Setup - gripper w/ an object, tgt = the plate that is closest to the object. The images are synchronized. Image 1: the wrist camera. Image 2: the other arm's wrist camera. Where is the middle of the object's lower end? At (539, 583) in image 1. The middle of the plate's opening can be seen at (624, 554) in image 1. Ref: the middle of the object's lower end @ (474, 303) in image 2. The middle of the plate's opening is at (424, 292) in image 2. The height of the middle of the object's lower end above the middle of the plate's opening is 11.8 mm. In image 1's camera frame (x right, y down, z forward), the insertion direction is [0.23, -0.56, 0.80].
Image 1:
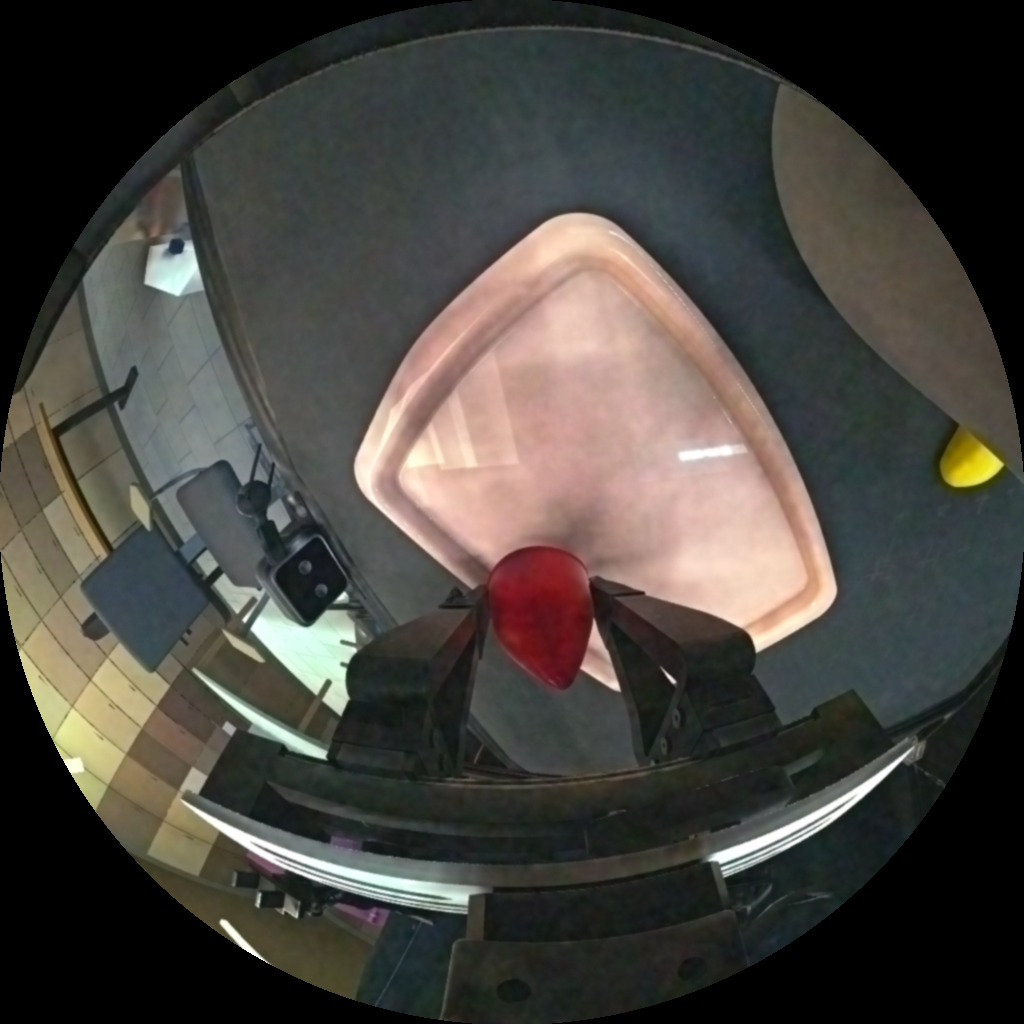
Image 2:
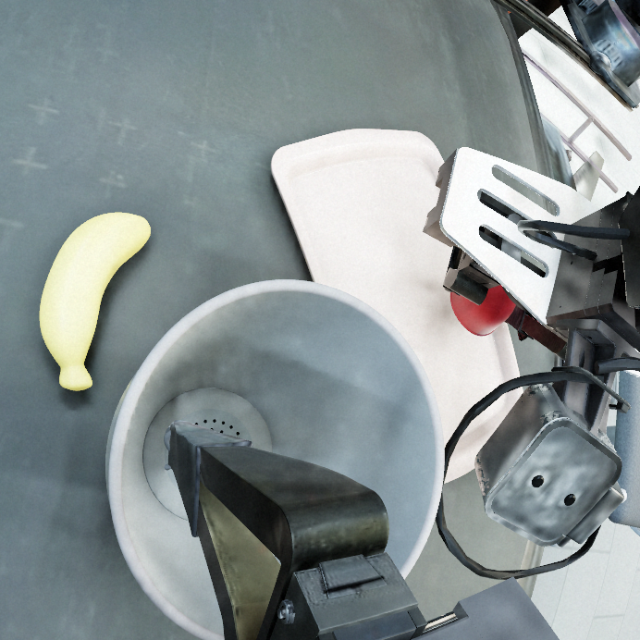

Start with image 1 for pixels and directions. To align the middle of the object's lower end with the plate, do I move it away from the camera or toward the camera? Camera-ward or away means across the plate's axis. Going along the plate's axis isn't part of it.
toward
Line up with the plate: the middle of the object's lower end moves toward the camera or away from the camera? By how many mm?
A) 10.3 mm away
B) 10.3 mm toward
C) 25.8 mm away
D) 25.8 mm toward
B
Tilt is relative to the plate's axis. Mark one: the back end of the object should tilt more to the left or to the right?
left
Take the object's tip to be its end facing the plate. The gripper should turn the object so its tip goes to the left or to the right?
So the tip goes to the right.
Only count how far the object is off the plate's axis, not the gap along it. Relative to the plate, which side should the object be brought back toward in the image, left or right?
Right
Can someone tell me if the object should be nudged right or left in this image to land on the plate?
It should be nudged right.
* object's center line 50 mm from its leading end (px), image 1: (551, 691)
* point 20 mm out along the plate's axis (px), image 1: (625, 589)
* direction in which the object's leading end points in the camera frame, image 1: [-0.02, -0.55, 0.83]
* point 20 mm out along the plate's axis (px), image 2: (444, 284)
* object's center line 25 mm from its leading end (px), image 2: (494, 288)
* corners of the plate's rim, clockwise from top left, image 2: (274, 157), (431, 137), (526, 415), (384, 494)
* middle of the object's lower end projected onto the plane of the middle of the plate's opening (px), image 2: (462, 307)
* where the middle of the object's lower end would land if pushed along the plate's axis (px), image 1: (544, 564)
